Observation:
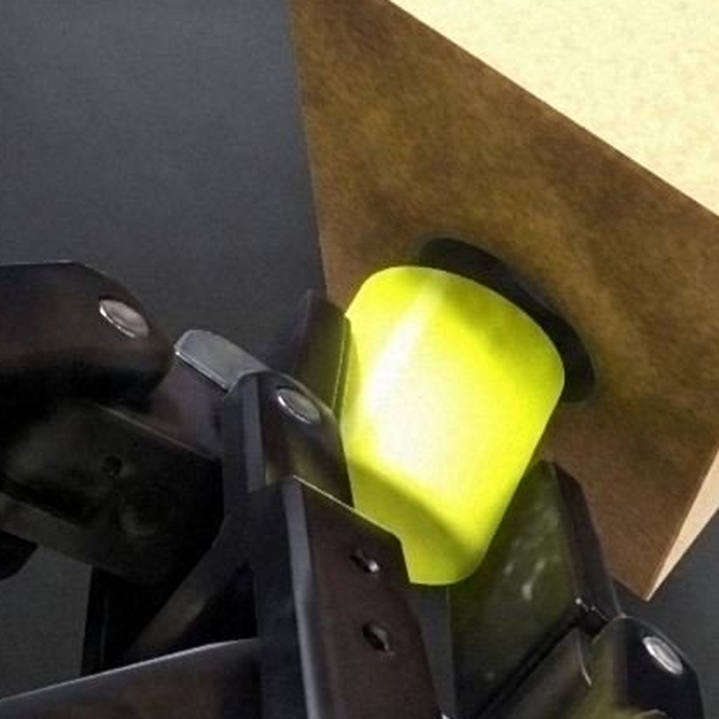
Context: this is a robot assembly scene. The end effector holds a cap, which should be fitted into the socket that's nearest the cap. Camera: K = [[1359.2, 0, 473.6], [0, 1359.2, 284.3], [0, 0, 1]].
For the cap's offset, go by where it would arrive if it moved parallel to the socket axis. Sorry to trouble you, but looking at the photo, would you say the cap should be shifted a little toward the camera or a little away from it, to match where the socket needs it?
away

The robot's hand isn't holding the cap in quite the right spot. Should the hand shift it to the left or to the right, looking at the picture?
It should shift it to the right.

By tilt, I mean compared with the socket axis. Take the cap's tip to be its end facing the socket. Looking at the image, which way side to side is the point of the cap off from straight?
Left

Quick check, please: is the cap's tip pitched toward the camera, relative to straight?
No
